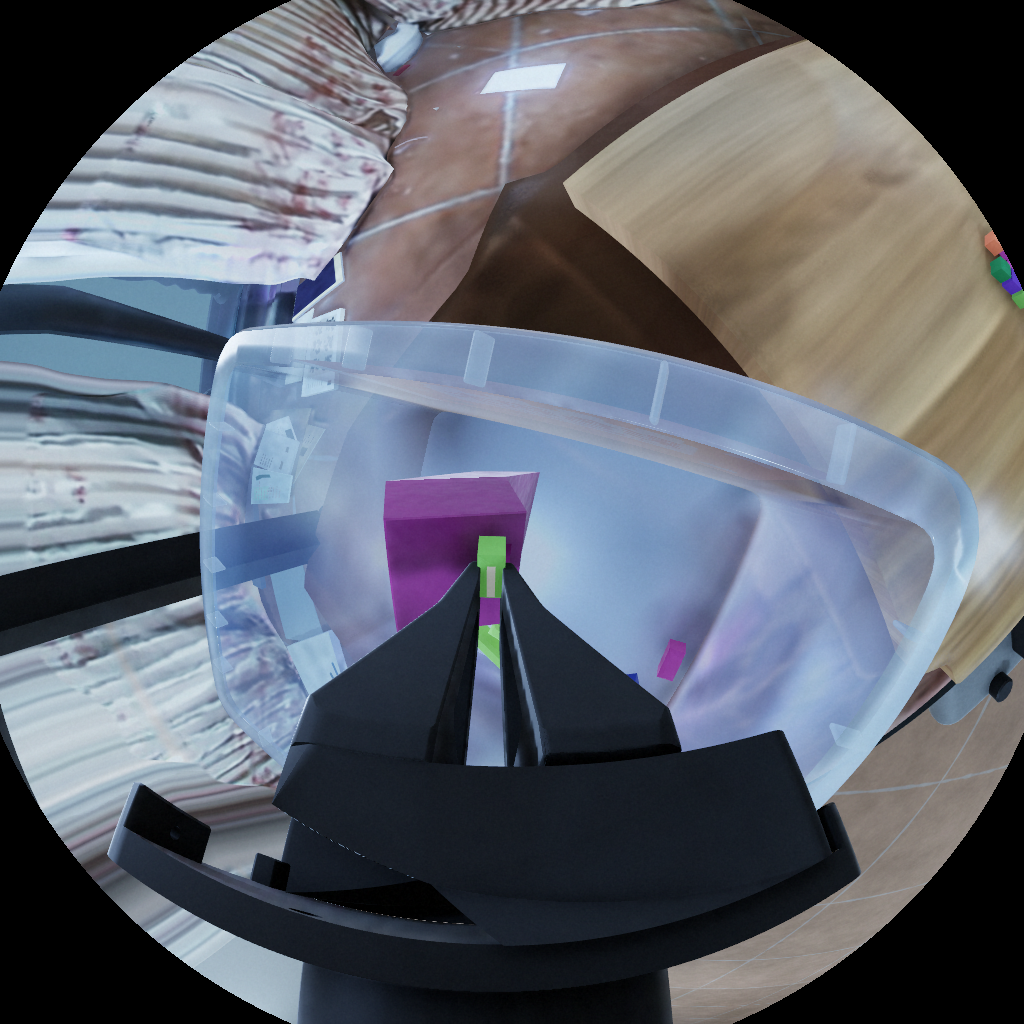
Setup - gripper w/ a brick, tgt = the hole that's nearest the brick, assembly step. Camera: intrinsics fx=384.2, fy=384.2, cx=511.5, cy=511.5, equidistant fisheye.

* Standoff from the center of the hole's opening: 4.0 mm

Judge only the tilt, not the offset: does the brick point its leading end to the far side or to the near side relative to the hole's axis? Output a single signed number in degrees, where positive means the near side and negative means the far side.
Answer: -4

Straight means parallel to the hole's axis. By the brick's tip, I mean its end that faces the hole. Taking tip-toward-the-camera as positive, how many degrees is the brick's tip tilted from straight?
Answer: -4 degrees
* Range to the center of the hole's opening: 12.8 cm
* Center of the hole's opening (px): [495, 566]
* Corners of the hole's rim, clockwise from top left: [482, 545], [511, 543], [507, 585], [480, 588]
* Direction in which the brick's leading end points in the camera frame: [-0.02, -0.50, 0.87]
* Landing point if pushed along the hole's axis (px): [489, 550]
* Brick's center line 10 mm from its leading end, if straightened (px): [499, 577]
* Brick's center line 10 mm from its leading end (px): [491, 578]

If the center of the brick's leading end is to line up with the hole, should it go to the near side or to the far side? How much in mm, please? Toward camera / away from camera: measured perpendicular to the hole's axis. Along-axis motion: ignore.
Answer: Far side, 7.2 mm

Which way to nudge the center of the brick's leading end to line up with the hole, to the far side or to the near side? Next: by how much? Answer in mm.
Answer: Far side, 7.2 mm

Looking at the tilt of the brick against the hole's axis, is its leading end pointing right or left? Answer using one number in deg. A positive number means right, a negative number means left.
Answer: 13

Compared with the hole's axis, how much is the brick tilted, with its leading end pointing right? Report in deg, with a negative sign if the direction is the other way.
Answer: 13
